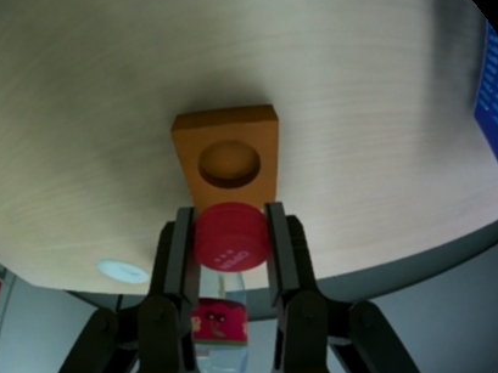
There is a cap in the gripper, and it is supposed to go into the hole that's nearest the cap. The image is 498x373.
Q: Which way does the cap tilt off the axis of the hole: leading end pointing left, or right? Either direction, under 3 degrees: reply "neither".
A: neither
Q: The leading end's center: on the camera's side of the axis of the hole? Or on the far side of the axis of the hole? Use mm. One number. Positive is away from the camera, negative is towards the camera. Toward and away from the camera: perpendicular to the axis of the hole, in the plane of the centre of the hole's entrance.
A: -2.7
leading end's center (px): (231, 225)
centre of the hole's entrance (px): (229, 166)
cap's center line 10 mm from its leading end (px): (231, 246)
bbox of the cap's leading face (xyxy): [195, 201, 266, 244]
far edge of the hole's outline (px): (229, 189)
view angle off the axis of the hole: 39 degrees
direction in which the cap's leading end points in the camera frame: [0.00, -0.74, 0.67]
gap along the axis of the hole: 41.5 mm
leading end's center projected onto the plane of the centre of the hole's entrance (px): (229, 162)
